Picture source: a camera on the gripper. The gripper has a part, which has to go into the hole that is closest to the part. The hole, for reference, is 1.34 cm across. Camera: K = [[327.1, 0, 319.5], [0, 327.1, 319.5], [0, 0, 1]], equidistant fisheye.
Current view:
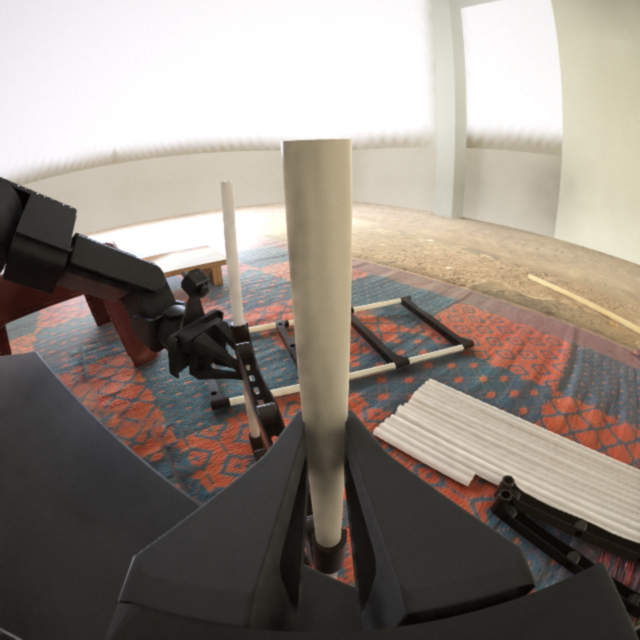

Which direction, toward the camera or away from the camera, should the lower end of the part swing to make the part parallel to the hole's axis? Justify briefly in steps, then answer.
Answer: Lower end at [328, 536]
50 mm back along its center line: [327, 496]
If it were straight, that would be at [329, 485]
The difference has a component of 11.2 px toward the camera
At about 1.86 px/mm, that's 11.2 / 1.86 = 6.0 mm
Its rear end leans asin(6.0 / 50) = 7° that way, so its lower end points away from the camera
So: toward
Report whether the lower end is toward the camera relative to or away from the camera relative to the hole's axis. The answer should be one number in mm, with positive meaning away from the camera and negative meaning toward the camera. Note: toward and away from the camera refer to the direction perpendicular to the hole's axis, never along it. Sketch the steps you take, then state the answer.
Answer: Lower end at [328, 536], hole at [329, 537]
Gap along the axis ≈ 1.7 mm
Pushed straight in, it lands at [328, 537]
Its miss has a component of 0.2 px away from the camera
Scale that way ≈ 1.54 px/mm
Offset = 0.2 / 1.54 = 0.1 mm
So: 0.1
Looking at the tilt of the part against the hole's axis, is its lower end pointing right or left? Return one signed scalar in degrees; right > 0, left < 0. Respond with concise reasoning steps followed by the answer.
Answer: Lower end at [328, 536]
50 mm back along its center line: [327, 496]
If it were straight, that would be at [329, 485]
The difference has a component of 1.9 px left
At about 2.38 px/mm, that's 1.9 / 2.38 = 0.8 mm
Its rear end leans asin(0.8 / 50) = 1° that way, so its lower end points right
So: 1
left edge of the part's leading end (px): [315, 536]
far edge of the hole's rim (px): [329, 527]
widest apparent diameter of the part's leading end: 25 px
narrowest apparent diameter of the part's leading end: 22 px
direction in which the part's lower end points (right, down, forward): [0.03, 0.85, 0.53]
